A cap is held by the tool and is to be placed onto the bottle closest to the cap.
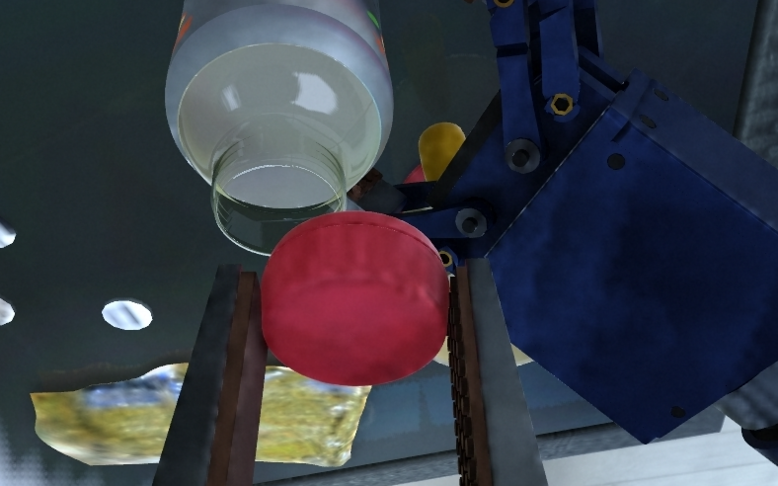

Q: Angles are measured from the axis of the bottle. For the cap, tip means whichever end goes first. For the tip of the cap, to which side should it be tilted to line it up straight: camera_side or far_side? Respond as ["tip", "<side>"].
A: ["tip", "camera_side"]

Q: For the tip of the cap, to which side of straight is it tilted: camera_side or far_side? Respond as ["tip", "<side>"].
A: ["tip", "far_side"]

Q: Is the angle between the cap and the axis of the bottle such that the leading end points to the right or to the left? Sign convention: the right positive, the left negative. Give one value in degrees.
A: 4

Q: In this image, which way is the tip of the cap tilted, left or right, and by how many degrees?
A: Right, 4 degrees
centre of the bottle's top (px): (279, 213)
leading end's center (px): (355, 272)
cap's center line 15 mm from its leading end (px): (354, 326)
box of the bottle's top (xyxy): [213, 163, 342, 256]
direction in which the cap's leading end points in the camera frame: [0.00, -0.76, 0.65]
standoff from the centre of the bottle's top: 18.5 mm
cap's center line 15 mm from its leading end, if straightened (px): (359, 327)
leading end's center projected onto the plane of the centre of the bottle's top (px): (351, 212)
